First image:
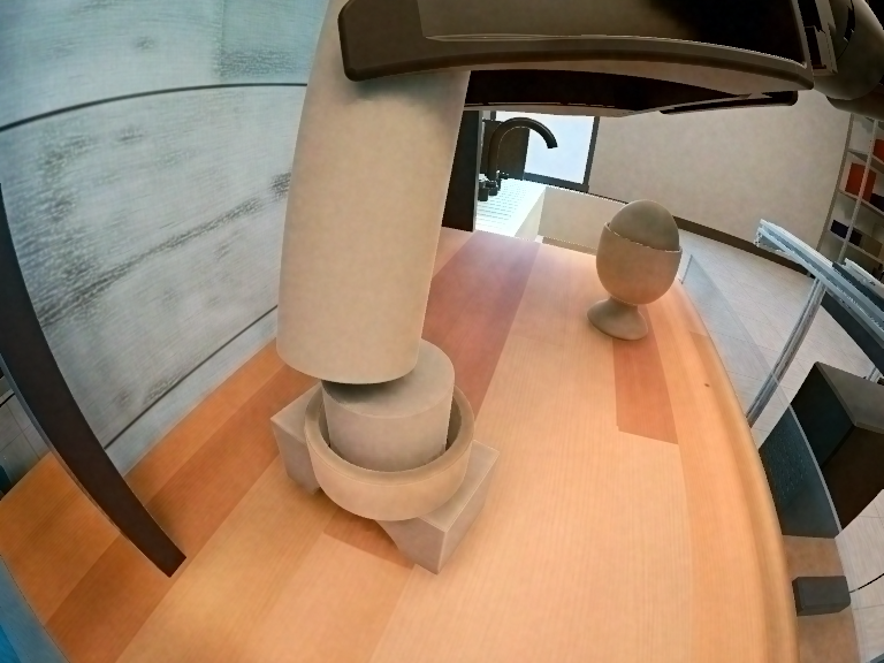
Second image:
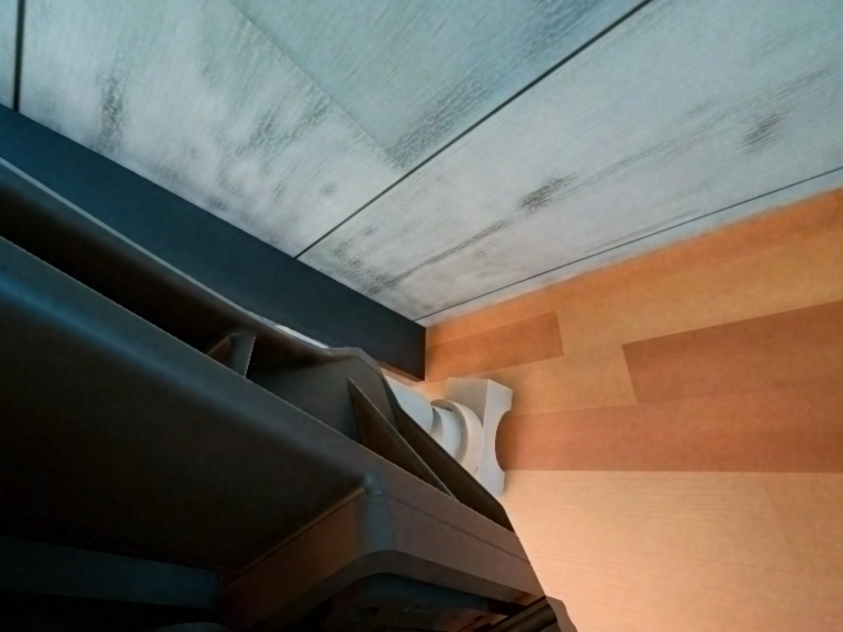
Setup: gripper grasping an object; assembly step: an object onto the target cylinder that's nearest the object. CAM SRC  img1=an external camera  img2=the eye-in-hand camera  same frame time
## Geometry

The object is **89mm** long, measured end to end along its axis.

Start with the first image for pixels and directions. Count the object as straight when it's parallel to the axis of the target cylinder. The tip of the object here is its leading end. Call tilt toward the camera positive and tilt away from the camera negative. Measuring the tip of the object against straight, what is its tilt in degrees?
+12.6°
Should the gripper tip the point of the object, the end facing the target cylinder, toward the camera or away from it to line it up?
Away from it
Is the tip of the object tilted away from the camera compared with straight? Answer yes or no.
no
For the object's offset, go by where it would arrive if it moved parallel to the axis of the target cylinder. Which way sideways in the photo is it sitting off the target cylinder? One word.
left
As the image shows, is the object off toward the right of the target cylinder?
No
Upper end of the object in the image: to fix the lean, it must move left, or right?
left
